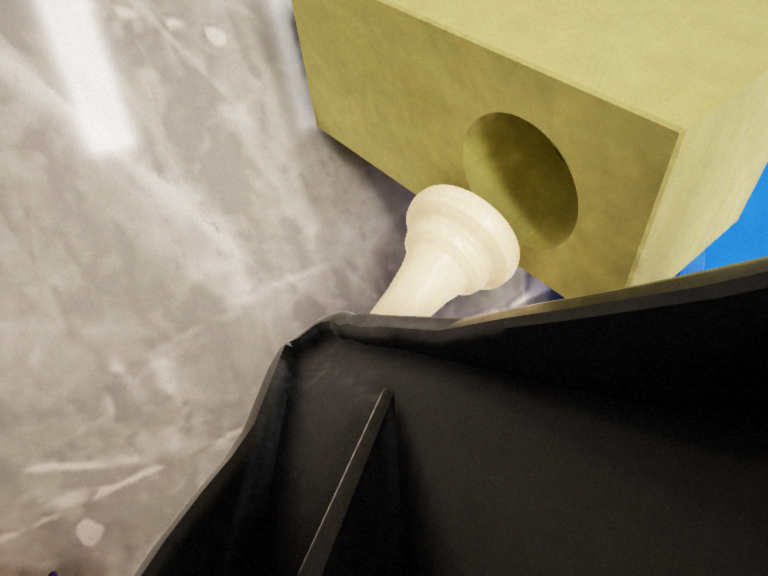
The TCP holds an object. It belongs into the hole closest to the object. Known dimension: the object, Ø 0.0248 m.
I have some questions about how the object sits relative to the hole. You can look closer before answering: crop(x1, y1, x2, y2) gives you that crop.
crop(260, 50, 600, 390)
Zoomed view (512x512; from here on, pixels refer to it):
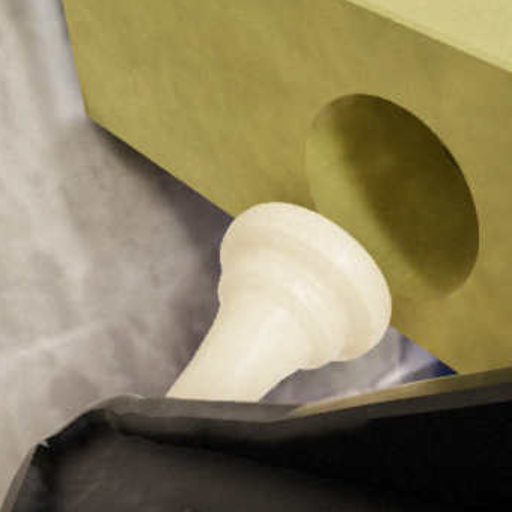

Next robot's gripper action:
Tilt the object's tail end 14° up in the image and 3° away from the camera, pivoting on its leading end. Move the object 2 mm up in the image and 13 mm towards the camera. Then slide it straight in.

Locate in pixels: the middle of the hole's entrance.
[385, 202]

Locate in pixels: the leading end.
[312, 273]

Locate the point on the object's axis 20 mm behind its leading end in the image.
[224, 379]

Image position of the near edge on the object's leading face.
[360, 240]

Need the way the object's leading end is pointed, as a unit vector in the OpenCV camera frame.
[0.60, -0.69, 0.40]

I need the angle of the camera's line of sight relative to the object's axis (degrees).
57°

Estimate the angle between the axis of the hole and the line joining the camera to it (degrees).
52°

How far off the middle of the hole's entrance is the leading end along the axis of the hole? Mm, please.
6 mm

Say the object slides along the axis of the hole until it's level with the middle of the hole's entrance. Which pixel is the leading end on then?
[344, 251]

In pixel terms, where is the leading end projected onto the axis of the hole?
[350, 225]

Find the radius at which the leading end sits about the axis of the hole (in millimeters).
13 mm
